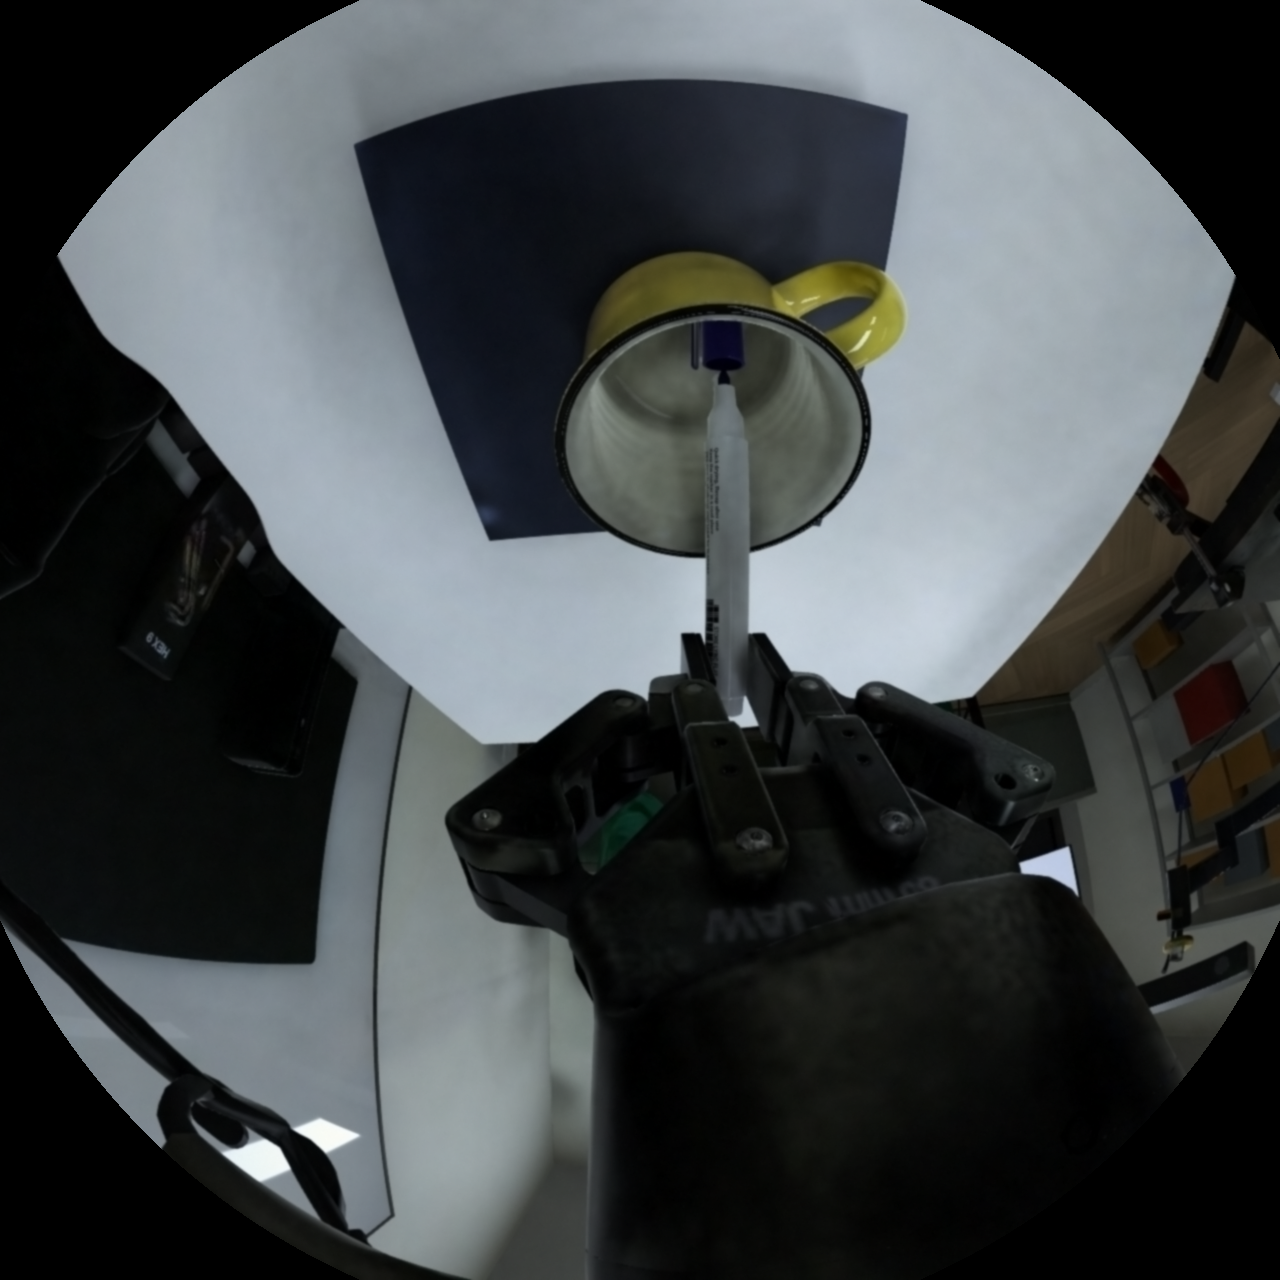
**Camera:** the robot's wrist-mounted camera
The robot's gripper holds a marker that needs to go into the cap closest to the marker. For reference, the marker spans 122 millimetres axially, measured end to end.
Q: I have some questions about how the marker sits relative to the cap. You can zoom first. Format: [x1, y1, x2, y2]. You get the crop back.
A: [660, 350, 770, 460]
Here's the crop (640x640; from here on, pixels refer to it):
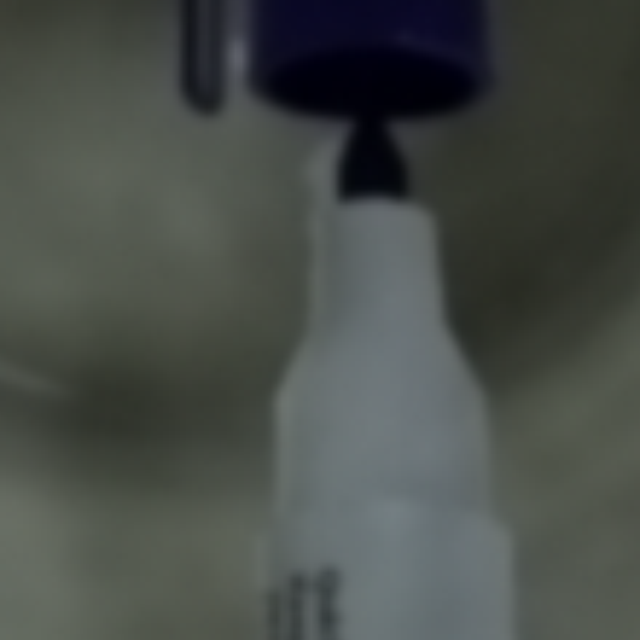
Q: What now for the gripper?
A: Tilt the marker's back end 5 degrees to the far side, pivoting on its leading end. Then slide it straight in.
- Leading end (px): (369, 117)
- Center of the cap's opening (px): (370, 85)
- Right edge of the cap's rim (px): (477, 85)
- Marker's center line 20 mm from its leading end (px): (380, 408)
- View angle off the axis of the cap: 68 degrees
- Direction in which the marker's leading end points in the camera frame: [0.01, -1.00, -0.10]
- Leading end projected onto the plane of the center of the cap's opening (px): (367, 74)
